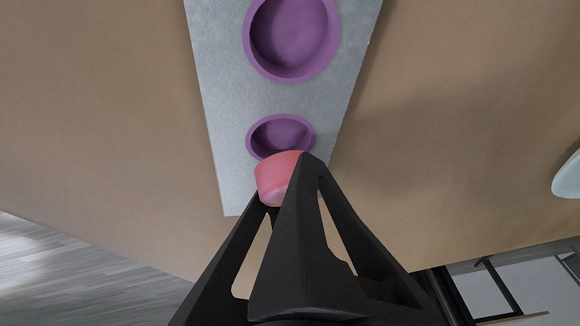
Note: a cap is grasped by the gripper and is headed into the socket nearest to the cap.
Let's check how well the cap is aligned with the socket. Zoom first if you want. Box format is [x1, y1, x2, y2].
[220, 100, 330, 210]
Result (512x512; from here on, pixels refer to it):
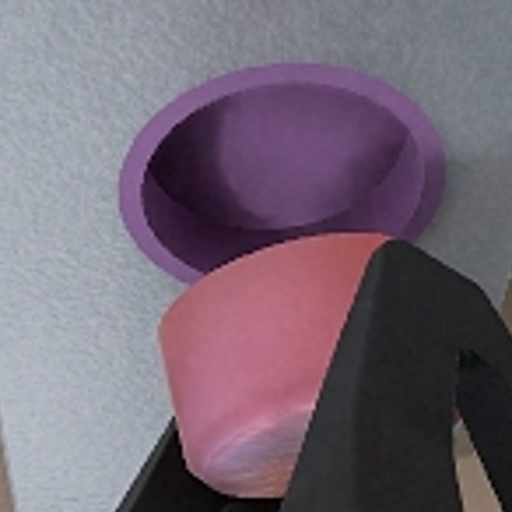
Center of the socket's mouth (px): (284, 193)
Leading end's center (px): (296, 309)
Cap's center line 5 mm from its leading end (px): (307, 347)
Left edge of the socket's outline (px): (143, 214)
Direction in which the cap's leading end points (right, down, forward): [-0.27, -0.85, 0.45]
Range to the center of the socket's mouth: 13.5 cm
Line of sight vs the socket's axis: 44 deg
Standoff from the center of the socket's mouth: 12 mm
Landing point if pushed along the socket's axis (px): (285, 236)
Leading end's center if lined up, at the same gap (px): (295, 267)
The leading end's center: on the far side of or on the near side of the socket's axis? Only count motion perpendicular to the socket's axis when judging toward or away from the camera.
Far side
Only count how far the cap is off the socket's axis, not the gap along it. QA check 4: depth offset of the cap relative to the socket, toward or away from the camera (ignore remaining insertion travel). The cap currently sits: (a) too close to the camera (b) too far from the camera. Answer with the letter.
b
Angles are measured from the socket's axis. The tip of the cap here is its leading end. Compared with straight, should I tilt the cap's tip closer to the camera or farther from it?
Farther from the camera.
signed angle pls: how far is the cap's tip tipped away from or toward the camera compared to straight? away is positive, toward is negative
-14°
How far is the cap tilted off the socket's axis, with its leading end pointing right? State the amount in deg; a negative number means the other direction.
-8
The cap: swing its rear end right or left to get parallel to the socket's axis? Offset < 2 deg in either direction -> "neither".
Left
